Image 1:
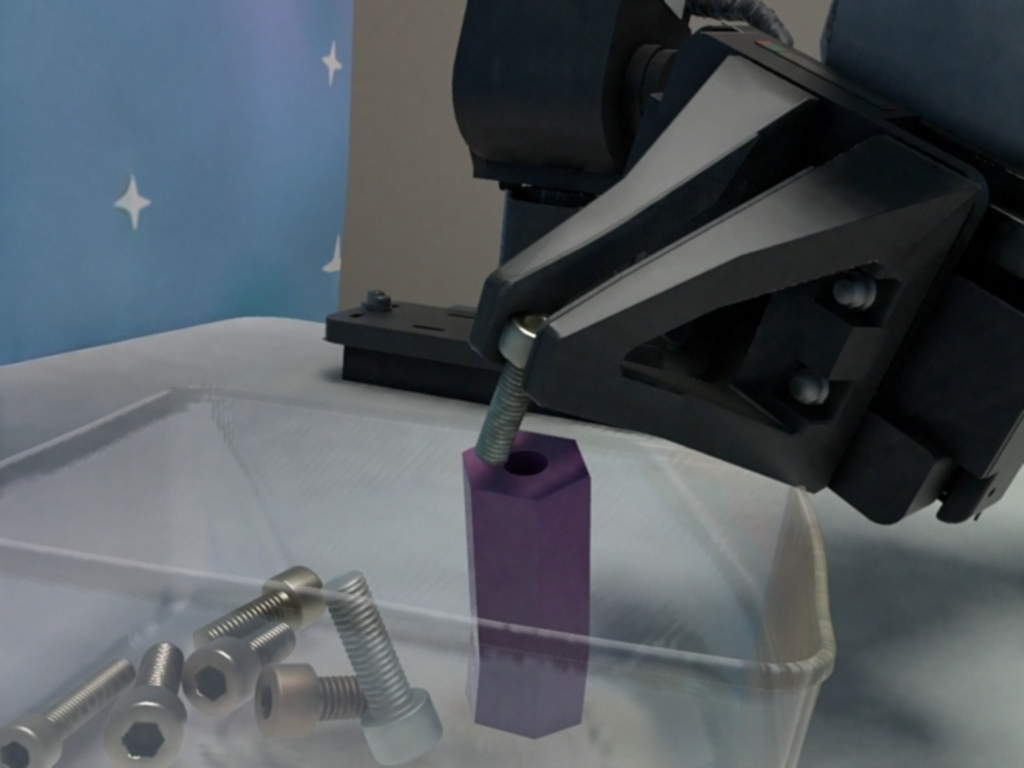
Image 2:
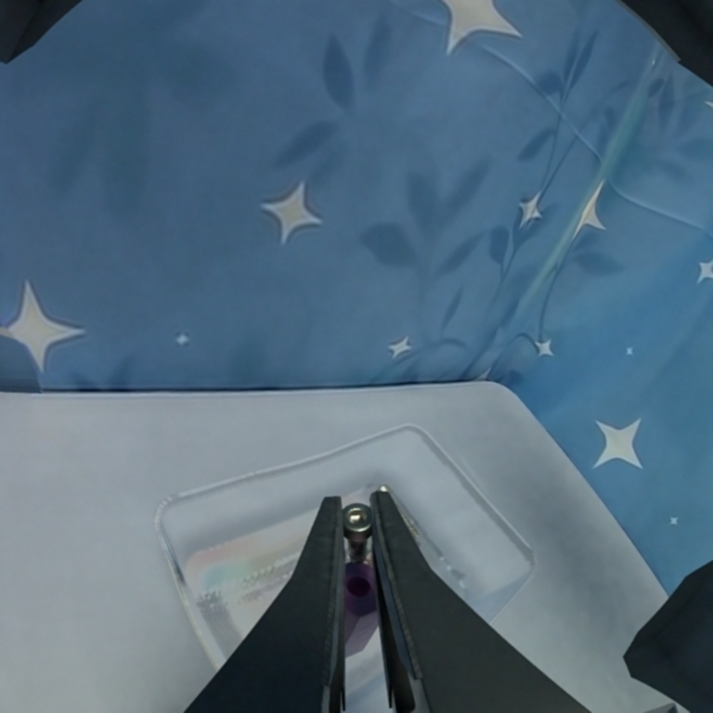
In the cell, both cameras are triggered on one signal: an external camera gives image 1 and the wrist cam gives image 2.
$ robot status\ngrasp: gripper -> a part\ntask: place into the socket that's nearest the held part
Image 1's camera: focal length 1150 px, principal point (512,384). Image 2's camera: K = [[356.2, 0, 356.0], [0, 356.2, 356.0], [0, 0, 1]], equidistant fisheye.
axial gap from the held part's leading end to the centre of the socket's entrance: 5.4 mm
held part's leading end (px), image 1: (489,457)

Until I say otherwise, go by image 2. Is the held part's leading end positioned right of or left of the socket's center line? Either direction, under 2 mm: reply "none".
left
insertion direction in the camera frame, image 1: [0.02, 0.88, 0.48]
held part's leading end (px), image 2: (357,556)

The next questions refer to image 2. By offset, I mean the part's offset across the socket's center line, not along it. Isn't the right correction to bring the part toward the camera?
Yes
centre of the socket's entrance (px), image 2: (358,586)
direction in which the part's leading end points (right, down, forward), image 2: [0.01, 0.84, 0.55]
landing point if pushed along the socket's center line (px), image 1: (490,484)

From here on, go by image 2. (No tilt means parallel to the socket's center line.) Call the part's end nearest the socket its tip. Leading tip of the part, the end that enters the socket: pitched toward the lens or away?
Away

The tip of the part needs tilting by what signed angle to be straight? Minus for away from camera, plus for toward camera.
+17.4°
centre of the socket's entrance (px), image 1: (525,463)

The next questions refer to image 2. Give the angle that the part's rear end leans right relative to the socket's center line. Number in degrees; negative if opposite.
-8.0

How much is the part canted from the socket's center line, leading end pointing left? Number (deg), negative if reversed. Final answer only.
-8.0
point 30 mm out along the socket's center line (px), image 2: (382,528)
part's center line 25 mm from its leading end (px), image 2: (357,520)
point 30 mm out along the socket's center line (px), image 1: (521,310)
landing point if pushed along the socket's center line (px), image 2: (354,566)
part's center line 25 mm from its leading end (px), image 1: (535,334)

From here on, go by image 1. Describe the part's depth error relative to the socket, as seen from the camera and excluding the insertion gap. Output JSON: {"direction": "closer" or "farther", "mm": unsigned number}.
{"direction": "closer", "mm": 6.4}

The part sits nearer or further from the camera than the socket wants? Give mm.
Nearer, 6.4 mm.
